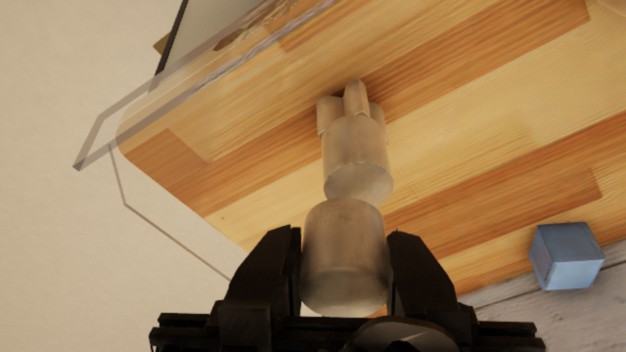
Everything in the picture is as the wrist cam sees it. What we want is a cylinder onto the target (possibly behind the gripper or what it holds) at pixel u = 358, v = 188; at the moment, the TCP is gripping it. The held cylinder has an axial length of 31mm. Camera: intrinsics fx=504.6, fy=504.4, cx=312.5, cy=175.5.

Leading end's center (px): (344, 223)
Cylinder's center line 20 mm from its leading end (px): (343, 269)
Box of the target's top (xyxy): [323, 162, 394, 211]
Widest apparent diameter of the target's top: 71 px
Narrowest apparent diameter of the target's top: 49 px
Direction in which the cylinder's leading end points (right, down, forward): [0.06, -0.68, 0.73]
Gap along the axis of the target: 25 mm
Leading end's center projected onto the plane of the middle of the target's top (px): (340, 176)

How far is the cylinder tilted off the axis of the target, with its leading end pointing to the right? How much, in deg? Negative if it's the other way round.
4

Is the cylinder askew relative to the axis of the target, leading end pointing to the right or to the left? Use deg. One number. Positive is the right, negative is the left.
4

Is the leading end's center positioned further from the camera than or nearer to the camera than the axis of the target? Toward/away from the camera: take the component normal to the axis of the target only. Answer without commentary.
Nearer

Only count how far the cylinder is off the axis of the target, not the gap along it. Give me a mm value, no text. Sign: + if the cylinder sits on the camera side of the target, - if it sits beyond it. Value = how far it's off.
8
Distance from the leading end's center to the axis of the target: 10 mm
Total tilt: 4°
